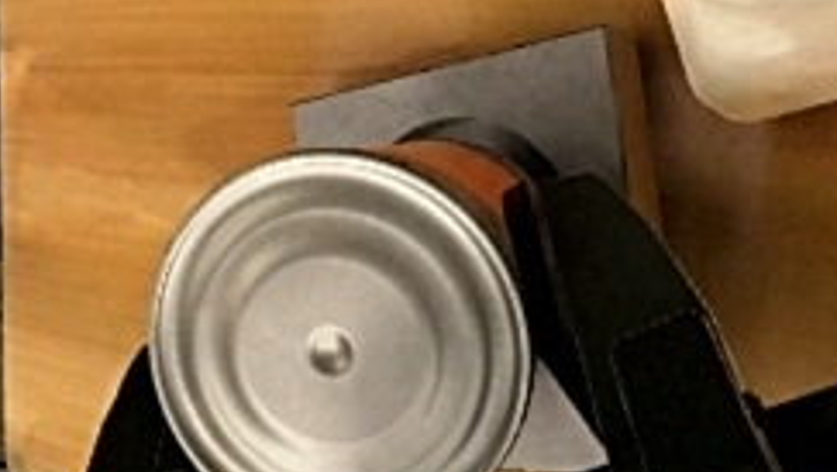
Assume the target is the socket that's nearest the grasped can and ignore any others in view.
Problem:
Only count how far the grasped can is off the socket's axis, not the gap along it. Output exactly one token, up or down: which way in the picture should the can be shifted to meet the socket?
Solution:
up
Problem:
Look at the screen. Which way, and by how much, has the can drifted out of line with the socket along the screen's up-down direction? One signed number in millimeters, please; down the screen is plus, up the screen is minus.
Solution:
+2.3 mm
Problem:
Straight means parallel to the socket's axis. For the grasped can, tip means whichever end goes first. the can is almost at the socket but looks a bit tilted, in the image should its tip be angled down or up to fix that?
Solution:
its tip should be angled down.
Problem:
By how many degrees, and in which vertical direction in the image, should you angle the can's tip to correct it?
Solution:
6° down
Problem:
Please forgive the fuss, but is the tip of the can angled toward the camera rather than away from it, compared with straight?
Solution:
No
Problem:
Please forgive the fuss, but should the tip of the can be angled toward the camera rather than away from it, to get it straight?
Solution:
Yes
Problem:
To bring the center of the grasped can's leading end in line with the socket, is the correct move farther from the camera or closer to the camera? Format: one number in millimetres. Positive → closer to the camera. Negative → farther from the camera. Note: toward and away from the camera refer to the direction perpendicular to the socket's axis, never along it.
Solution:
-0.9
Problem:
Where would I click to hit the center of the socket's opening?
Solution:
[457, 247]
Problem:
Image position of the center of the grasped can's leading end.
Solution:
[439, 264]
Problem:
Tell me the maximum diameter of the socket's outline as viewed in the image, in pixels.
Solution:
258 px
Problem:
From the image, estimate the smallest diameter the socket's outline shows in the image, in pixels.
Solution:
229 px
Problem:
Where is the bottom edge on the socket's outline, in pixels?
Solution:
[483, 374]
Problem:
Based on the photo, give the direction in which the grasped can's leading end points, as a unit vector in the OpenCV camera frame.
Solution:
[0.25, -0.13, 0.96]
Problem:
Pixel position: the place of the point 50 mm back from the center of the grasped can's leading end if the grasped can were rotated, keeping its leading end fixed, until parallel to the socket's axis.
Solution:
[247, 306]
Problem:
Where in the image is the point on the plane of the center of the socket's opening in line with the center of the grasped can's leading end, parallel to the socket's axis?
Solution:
[464, 258]
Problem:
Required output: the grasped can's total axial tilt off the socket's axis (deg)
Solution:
18 degrees
